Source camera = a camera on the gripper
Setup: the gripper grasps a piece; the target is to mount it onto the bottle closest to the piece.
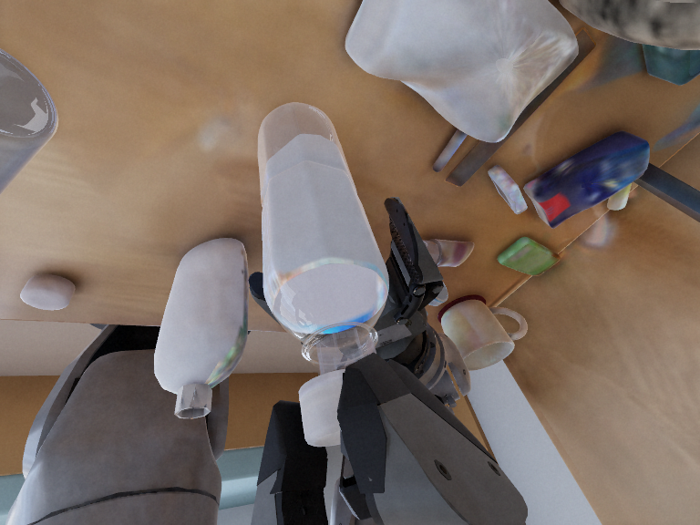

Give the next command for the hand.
Tilt the piece's back end 4 deg toward the camera, pivoting on its leading end. Move the piece 5.0 mm right and 3.6 mm away from the camera. Then slide it straight on.
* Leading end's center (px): [338, 384]
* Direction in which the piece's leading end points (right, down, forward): [-0.21, -0.76, 0.61]
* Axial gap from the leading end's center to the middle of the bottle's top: 3.8 mm
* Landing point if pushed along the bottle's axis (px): [337, 374]
